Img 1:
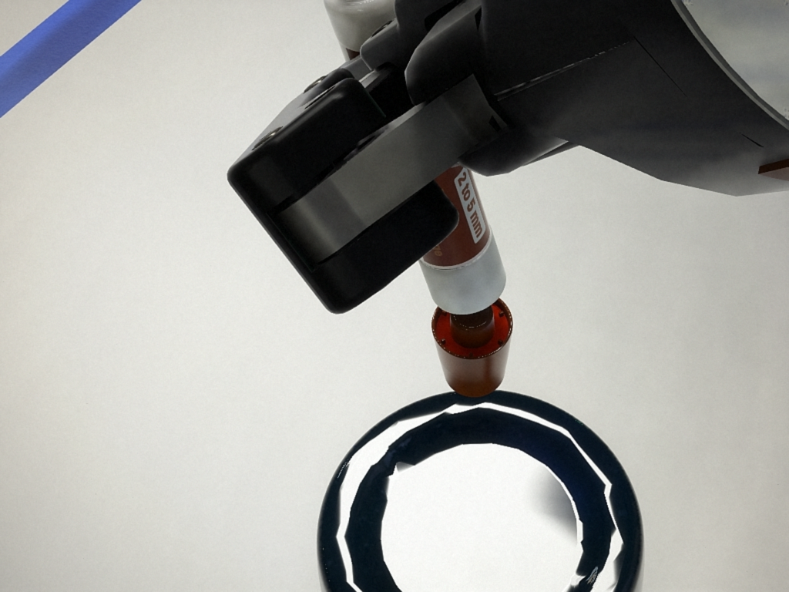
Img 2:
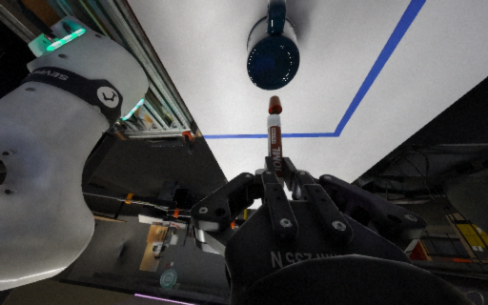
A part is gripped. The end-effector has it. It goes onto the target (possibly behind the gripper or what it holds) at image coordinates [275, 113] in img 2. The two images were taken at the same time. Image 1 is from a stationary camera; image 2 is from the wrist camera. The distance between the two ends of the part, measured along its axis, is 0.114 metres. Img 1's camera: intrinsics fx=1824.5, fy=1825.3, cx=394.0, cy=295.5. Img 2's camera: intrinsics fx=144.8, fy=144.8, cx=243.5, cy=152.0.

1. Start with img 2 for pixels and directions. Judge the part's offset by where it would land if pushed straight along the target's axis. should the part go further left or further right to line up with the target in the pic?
further right
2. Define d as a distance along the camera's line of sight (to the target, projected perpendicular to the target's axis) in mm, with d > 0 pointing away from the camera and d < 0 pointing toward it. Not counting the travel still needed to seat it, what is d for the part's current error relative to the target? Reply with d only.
2.5
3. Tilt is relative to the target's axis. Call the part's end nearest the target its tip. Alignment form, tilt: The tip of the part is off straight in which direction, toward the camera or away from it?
The tip is off straight by 14.0° toward the camera.
